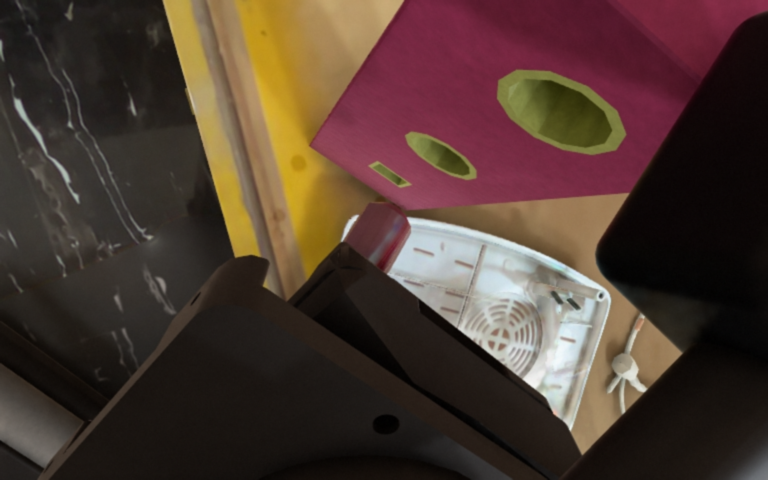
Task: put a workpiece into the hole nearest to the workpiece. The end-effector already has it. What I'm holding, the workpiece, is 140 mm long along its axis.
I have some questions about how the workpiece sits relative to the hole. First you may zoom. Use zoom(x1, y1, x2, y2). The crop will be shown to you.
zoom(340, 90, 540, 290)
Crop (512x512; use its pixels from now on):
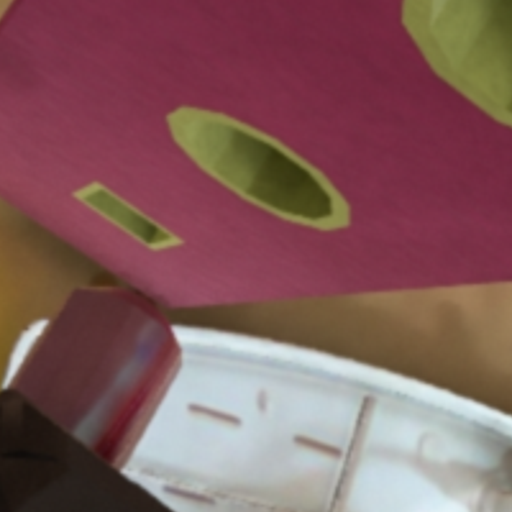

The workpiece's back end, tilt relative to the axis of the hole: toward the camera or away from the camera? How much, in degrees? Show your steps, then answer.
If it were straight, the workpiece would be seen about 81° from end-on
It's seen about 65° from end-on
Its back end leans 81 - 65 = 16° toward the camera, so its leading end points away from the camera
Answer: toward, 16°

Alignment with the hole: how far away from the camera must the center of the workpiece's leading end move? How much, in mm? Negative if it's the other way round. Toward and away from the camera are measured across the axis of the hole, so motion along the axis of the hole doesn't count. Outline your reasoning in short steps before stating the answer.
Leading end at (134, 311), hole at (257, 170)
Gap along the axis ≈ 27.2 mm
Pushed straight in, it lands at (224, 164)
Its miss has a component of 11.4 px away from the camera
Scale that way ≈ 2.01 px/mm
Offset = 11.4 / 2.01 = 5.7 mm
Answer: -5.7

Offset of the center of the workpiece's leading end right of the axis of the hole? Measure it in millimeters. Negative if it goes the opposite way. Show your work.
Leading end at (134, 311), hole at (257, 170)
Gap along the axis ≈ 27.2 mm
Pushed straight in, it lands at (224, 164)
Its miss has a component of 31.8 px left
Scale that way ≈ 6.51 px/mm
Offset = 31.8 / 6.51 = 4.9 mm
Answer: -4.9
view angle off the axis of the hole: 72°
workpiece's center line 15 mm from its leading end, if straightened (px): (83, 394)
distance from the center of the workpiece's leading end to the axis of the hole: 7.5 mm
